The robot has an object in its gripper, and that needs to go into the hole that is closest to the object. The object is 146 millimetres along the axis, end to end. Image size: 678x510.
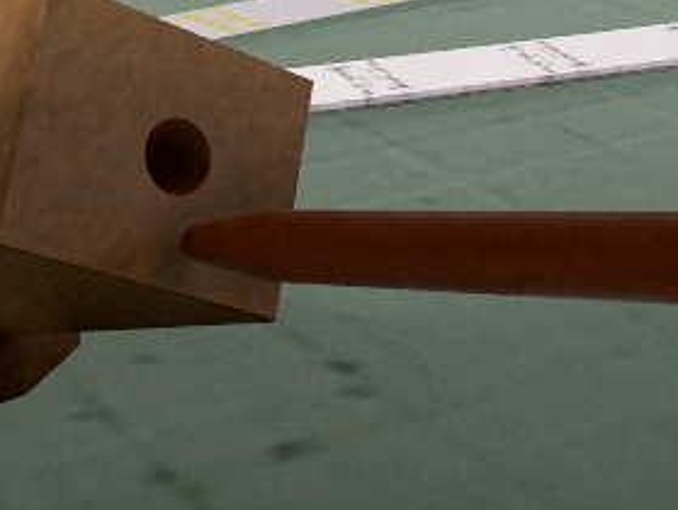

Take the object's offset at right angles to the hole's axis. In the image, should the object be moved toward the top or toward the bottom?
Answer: Top
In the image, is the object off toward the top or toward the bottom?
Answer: Bottom
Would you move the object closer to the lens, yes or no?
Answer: No
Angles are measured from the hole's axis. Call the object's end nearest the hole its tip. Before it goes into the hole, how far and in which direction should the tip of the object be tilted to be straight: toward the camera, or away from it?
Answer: 2° toward the camera
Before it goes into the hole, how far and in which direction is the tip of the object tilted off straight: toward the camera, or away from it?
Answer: 2° away from the camera
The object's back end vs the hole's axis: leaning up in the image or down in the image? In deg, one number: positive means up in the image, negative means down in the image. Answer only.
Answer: -4
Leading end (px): (196, 243)
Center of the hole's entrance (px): (178, 156)
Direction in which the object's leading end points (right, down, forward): [-0.72, 0.05, 0.69]
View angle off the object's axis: 36°
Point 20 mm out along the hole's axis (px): (314, 135)
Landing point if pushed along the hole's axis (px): (181, 244)
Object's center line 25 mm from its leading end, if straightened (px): (375, 224)
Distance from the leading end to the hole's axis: 8.5 mm
